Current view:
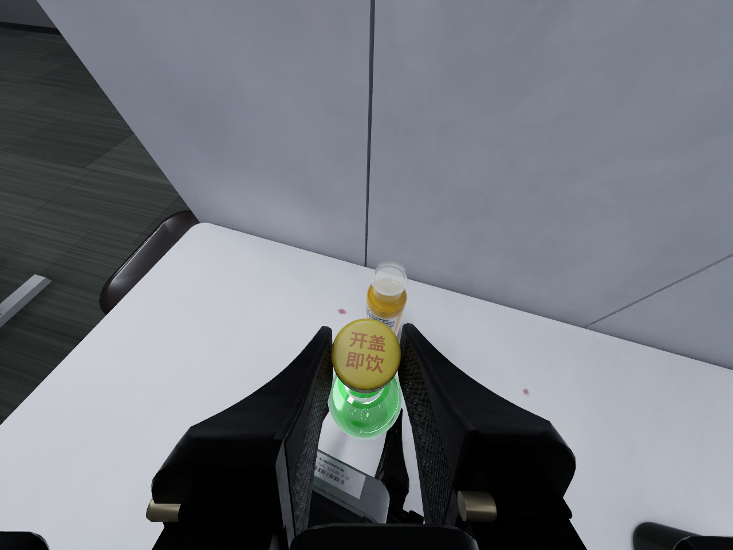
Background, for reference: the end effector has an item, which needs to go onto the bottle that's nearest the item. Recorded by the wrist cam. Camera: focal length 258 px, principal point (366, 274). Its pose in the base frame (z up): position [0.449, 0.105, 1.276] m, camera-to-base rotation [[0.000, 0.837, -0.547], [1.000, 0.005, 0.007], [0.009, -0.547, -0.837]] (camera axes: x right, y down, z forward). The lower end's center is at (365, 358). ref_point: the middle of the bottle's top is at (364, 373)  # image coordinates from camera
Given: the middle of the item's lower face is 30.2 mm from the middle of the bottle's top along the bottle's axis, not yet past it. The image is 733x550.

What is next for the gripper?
Swing the item's tail end 6.2° up in the image, pivoting on its lower end. Move the item 0.7 mm left. Then push it straight on.
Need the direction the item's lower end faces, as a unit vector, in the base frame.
[-0.11, -0.01, -0.99]
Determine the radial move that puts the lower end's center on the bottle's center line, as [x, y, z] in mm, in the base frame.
[0.4, -0.7, 0.0]
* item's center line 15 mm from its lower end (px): (366, 352)
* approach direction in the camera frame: [-0.01, 0.55, 0.84]
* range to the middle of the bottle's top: 15.9 cm
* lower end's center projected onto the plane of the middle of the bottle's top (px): (365, 372)
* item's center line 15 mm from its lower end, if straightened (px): (365, 348)
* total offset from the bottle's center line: 0.8 mm
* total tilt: 6.2°
